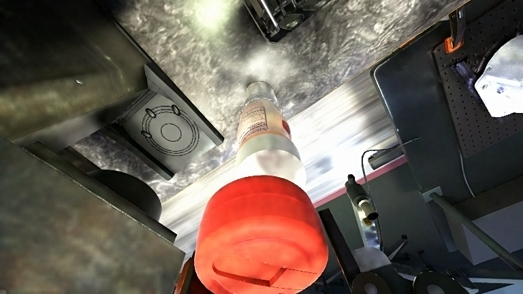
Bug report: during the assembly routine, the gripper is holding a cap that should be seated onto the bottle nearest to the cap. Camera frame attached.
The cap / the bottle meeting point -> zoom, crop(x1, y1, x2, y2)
crop(140, 34, 400, 294)
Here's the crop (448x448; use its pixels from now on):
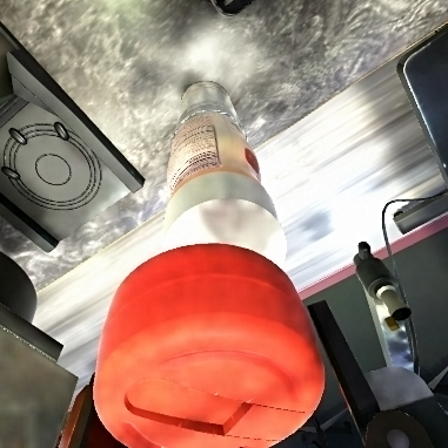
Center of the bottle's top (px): [224, 255]
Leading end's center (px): [205, 320]
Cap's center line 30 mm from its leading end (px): [209, 401]
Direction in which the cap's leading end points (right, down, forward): [-0.06, -0.47, 0.88]
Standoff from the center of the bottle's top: 46.9 mm
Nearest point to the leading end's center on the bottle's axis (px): [233, 330]
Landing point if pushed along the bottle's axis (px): [203, 246]
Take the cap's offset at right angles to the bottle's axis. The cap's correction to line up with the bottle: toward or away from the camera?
Away
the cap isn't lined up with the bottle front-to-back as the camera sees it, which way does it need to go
back, away from the camera
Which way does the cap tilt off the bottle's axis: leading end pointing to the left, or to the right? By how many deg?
Left, 1°
